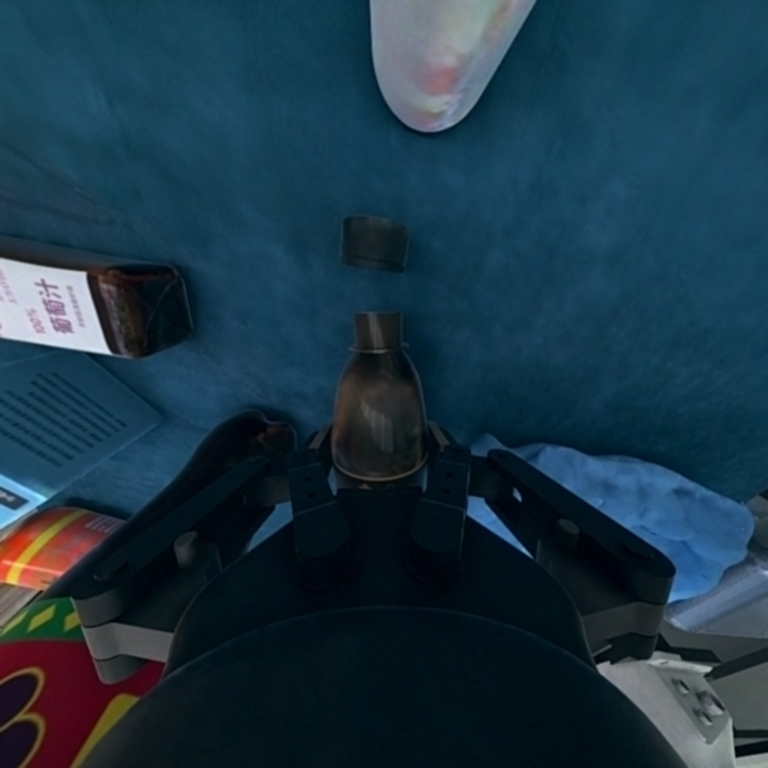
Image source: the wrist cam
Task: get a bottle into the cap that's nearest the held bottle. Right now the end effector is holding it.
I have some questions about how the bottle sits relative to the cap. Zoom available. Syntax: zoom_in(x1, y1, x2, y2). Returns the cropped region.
zoom_in(250, 200, 520, 470)
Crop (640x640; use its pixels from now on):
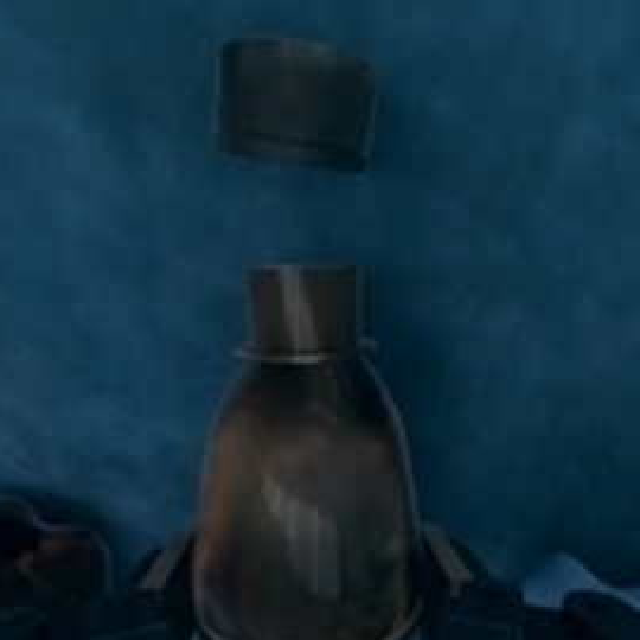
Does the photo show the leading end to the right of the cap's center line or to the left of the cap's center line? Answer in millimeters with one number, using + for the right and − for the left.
5.1
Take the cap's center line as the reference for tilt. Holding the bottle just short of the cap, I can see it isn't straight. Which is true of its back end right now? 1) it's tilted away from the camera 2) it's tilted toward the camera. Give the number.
2
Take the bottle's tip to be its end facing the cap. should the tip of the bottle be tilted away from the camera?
no
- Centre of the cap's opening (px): (289, 163)
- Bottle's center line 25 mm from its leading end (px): (305, 379)
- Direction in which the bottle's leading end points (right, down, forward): [-0.02, -0.95, -0.31]
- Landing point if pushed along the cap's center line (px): (314, 167)
